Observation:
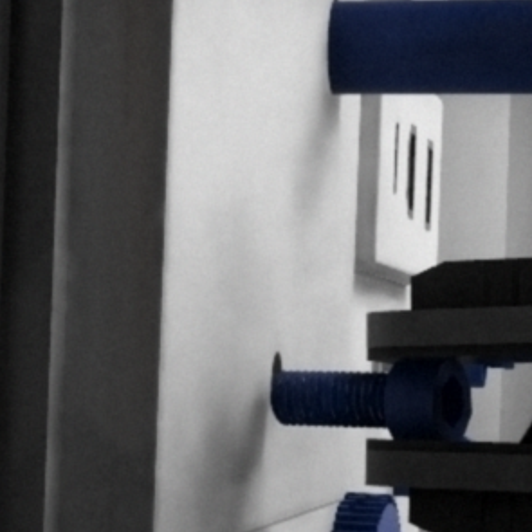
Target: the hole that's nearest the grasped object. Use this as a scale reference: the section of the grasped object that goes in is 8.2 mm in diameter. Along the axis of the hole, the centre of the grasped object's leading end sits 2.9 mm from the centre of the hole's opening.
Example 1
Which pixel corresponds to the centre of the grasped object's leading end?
(283, 397)

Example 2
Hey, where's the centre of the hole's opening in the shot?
(277, 381)

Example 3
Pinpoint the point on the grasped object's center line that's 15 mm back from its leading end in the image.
(372, 399)

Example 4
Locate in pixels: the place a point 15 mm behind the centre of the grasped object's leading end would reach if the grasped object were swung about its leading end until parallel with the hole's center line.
(383, 401)

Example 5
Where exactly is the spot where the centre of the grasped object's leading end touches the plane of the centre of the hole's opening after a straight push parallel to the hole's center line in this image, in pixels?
(264, 397)

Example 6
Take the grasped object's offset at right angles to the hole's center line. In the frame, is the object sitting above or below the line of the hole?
Below

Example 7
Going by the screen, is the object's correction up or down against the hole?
The correction is up on the screen.

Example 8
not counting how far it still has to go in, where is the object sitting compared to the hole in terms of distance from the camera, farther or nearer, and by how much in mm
nearer, 10 mm

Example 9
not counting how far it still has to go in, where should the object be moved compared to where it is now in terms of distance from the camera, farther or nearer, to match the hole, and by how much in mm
farther, 10 mm

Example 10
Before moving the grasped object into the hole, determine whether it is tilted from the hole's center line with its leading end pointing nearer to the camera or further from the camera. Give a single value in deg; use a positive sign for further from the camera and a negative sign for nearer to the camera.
19.7
